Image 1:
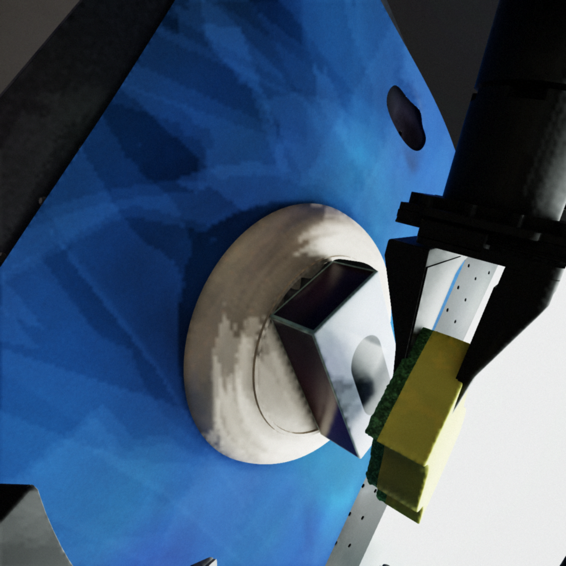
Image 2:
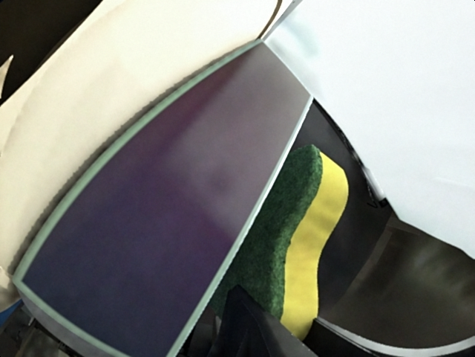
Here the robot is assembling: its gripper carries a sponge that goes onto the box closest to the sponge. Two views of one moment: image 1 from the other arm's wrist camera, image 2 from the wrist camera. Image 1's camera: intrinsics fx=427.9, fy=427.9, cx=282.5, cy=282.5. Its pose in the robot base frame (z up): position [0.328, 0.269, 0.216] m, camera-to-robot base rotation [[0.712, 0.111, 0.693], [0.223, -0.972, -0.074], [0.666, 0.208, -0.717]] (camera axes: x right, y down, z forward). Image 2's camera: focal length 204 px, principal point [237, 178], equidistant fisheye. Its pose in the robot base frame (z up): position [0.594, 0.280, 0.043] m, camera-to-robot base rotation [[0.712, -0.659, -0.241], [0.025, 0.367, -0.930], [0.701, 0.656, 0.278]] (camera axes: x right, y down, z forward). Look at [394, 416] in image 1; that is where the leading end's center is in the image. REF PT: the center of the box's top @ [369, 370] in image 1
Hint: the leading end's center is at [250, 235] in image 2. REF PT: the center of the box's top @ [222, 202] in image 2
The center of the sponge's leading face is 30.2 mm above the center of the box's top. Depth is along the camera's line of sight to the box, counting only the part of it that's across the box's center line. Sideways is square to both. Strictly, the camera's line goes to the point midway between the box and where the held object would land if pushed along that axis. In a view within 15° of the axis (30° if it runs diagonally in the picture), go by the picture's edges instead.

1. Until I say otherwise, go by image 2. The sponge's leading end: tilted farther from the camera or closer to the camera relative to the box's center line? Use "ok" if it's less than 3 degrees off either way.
ok

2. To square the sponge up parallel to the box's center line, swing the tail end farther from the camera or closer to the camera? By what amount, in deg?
farther, 2 degrees

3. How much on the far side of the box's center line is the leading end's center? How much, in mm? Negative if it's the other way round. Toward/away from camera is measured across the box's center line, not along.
18.8

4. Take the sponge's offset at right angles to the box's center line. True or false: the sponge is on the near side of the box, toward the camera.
False

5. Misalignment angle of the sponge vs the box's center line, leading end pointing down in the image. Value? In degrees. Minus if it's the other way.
15

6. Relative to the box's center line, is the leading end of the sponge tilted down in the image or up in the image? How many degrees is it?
down, 15 degrees

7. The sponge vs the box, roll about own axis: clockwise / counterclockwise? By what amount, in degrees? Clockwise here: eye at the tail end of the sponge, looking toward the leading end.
counterclockwise, 7 degrees

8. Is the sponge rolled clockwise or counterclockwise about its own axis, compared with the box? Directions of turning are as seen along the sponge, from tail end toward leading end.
counterclockwise

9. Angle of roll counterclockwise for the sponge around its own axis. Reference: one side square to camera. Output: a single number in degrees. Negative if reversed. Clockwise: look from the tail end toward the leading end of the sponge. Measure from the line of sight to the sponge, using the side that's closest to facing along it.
-8
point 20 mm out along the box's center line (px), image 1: [396, 382]
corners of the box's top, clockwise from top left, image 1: [313, 333], [380, 269], [409, 397], [360, 460]
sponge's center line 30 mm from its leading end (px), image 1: [447, 441]
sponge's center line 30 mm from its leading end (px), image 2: [290, 251]
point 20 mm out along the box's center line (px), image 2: [255, 230]
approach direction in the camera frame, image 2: [-0.70, -0.66, -0.28]
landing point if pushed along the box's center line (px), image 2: [208, 201]
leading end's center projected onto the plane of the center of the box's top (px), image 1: [353, 395]
